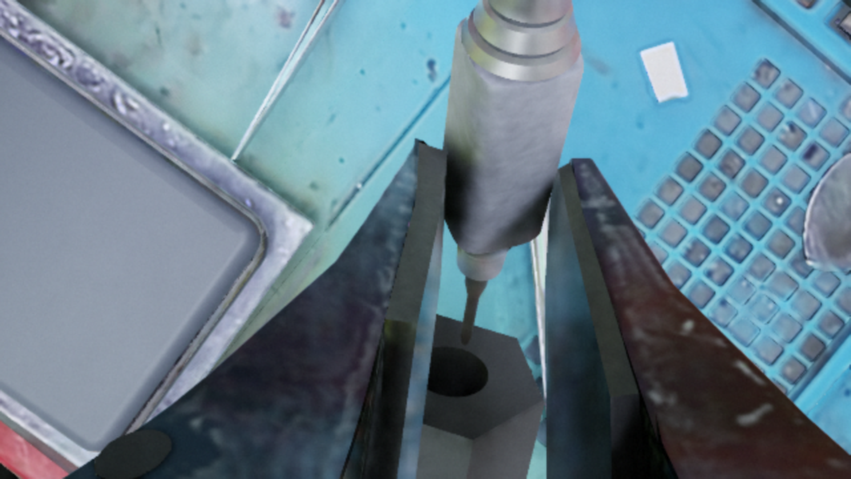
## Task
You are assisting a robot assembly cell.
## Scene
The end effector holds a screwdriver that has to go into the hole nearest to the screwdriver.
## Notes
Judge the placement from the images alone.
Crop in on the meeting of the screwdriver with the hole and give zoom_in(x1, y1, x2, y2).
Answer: zoom_in(320, 70, 680, 430)
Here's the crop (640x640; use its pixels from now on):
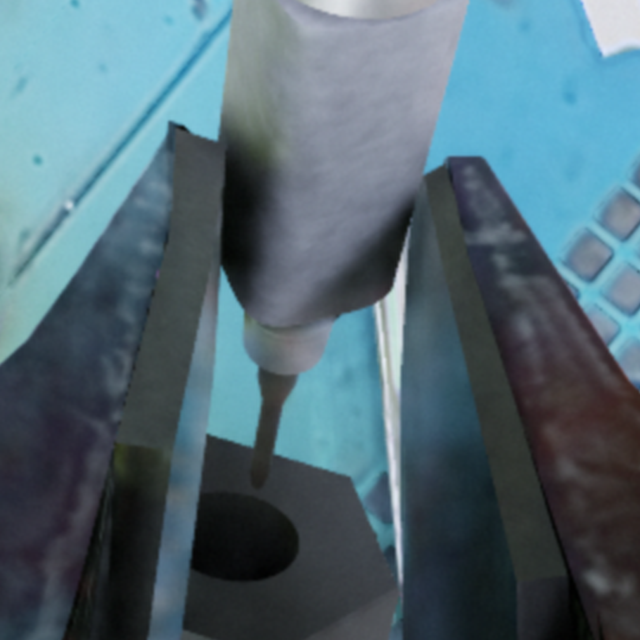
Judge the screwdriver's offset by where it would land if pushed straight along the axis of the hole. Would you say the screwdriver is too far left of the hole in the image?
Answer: No
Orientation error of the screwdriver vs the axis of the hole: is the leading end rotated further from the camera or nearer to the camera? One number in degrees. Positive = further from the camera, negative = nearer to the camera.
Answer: 21
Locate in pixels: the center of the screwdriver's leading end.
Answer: (256, 487)
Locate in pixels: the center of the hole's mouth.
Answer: (232, 535)
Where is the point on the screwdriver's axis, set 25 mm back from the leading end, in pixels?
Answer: (283, 345)
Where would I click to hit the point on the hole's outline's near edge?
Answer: (224, 580)
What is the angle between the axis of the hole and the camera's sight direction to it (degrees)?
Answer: 50
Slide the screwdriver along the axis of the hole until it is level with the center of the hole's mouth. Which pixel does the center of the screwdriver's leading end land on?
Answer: (247, 541)
